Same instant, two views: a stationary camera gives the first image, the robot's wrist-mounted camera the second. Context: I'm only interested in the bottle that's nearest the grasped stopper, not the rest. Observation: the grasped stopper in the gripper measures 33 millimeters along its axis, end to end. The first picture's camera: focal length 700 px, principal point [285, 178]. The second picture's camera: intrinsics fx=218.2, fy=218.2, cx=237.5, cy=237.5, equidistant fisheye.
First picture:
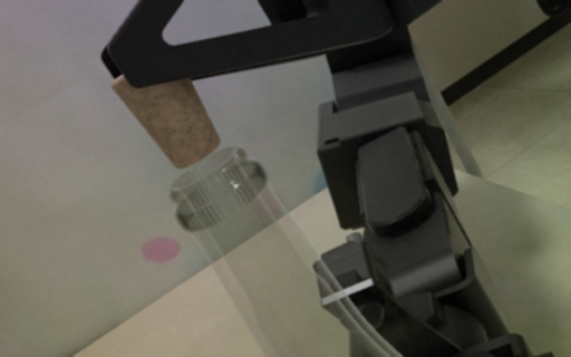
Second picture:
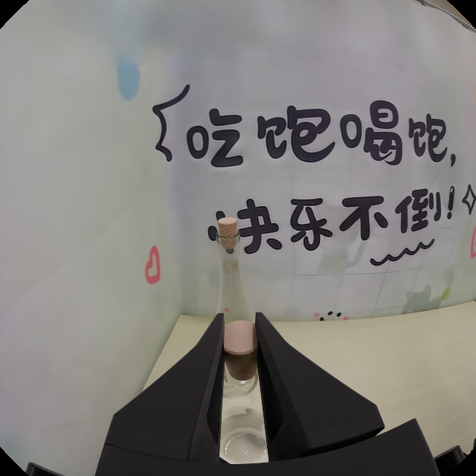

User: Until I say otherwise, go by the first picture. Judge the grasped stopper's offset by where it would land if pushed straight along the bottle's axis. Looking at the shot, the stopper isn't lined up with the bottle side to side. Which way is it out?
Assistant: Right
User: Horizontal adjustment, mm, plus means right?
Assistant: -0.9 mm
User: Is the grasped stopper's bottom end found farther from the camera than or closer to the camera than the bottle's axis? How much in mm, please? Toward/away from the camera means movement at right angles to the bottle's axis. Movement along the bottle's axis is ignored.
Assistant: 6.8 mm farther
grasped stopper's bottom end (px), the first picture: [199, 155]
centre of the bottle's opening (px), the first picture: [203, 167]
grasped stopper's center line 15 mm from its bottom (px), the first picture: [173, 115]
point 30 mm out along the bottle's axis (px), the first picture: [149, 84]
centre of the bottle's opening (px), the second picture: [232, 369]
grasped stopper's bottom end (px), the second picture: [242, 369]
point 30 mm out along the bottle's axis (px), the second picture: [227, 339]
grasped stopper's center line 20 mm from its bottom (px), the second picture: [241, 351]
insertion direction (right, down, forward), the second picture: [0.05, 0.91, 0.40]
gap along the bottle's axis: 2.6 mm
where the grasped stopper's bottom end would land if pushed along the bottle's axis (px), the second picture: [242, 371]
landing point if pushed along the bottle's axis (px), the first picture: [203, 162]
